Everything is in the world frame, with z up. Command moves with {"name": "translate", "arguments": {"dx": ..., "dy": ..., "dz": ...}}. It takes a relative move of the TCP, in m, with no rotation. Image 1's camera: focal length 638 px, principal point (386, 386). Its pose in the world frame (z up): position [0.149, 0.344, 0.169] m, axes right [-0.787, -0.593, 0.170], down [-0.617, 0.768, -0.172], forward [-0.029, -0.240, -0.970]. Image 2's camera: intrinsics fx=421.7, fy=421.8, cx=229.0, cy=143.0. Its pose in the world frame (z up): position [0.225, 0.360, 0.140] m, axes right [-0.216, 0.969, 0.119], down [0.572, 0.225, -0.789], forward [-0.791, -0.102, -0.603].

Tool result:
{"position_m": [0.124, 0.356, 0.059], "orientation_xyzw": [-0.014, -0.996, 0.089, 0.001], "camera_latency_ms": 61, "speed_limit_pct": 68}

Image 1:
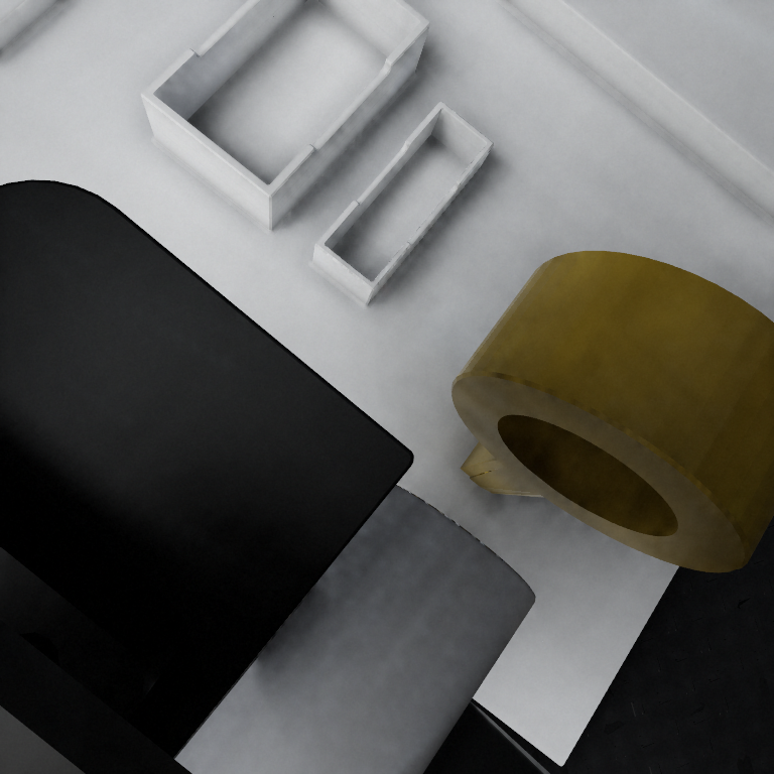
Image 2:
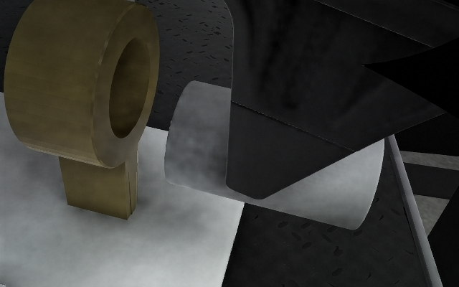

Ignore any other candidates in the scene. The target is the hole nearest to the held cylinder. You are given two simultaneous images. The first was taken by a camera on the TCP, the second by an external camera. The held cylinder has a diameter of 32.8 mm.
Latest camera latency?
61 ms
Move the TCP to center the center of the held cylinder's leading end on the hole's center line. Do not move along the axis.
{"name": "translate", "arguments": {"dx": -0.011, "dy": 0.000, "dz": 0.005}}
